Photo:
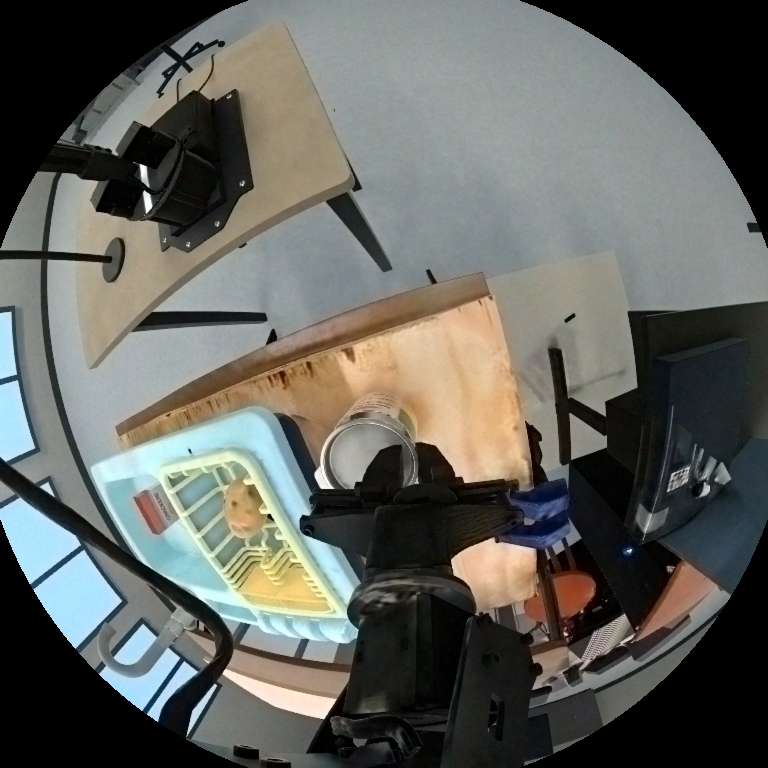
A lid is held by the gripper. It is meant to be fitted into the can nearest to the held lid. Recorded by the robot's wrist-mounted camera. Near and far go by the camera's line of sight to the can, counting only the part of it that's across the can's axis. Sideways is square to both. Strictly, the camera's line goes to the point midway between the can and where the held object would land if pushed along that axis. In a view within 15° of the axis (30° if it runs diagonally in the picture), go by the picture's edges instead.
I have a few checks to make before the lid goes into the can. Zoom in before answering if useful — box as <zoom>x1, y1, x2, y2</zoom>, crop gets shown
<zoom>300, 350, 470, 520</zoom>
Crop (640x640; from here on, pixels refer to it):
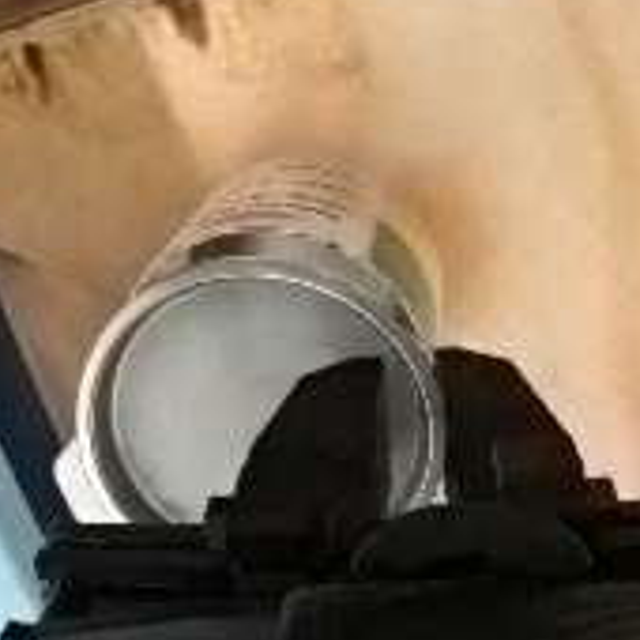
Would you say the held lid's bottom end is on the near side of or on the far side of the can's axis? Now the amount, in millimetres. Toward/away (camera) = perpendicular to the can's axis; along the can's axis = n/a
Far side, 1.0 mm
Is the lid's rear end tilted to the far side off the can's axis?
No
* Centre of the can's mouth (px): (268, 381)
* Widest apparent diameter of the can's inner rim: 314 px
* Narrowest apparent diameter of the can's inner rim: 276 px
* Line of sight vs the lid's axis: 23.8°
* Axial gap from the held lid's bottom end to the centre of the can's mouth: 12.0 mm
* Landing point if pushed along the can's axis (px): (275, 389)
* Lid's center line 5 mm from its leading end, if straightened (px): (258, 433)
